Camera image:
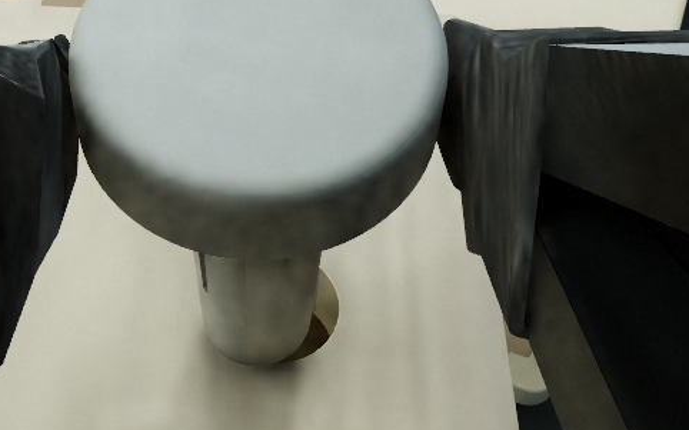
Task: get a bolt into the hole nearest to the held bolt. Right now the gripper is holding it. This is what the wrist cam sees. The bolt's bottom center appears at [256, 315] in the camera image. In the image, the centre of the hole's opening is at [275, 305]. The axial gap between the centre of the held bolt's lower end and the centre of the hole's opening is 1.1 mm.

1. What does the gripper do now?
Swing the bolt's top 5 degrees to the far side, pivoting on its bottom. Move the bolt 2.4 mm right and 2.4 mm to the far side. Then slide it straight in.
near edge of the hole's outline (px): [273, 362]
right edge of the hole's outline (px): [339, 308]
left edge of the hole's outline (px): [212, 301]
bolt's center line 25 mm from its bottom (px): [258, 215]
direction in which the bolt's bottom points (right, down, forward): [-0.04, 0.62, 0.78]
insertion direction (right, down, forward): [-0.06, 0.69, 0.72]
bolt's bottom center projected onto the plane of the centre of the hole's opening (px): [256, 320]
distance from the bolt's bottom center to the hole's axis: 3.4 mm
